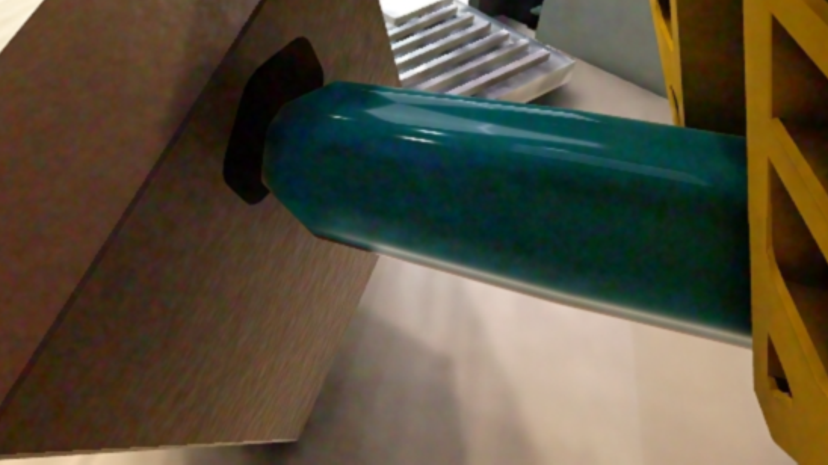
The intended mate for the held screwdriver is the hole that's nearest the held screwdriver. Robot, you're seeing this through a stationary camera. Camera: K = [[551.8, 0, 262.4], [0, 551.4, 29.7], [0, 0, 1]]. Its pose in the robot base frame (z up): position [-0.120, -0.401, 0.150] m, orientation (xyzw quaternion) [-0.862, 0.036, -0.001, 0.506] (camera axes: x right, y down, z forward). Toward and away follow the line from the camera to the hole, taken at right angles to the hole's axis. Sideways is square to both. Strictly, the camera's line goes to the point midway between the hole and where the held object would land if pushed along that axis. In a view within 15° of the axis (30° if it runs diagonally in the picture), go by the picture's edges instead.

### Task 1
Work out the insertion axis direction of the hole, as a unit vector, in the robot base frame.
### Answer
[-0.77, 0.64, 0.00]
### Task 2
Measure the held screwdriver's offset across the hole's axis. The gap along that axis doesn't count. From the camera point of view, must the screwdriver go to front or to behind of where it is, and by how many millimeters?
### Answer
To behind, 1.6 mm
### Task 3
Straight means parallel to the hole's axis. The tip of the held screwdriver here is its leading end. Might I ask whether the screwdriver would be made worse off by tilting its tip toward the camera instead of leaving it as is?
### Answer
Yes
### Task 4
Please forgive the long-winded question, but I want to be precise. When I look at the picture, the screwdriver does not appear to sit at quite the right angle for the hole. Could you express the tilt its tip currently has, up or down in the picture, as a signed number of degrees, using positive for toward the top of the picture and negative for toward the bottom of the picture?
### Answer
-12°
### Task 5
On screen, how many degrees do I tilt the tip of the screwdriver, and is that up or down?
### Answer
12°, up
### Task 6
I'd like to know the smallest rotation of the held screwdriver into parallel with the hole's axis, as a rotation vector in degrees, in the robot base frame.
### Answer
[3, 4, -12]
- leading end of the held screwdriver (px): [273, 147]
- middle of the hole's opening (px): [278, 121]
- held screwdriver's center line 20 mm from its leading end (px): [419, 176]
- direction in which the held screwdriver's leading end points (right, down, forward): [-0.91, -0.10, 0.40]
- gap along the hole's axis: 1.6 mm
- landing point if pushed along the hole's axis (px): [264, 143]
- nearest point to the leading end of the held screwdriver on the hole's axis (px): [287, 125]
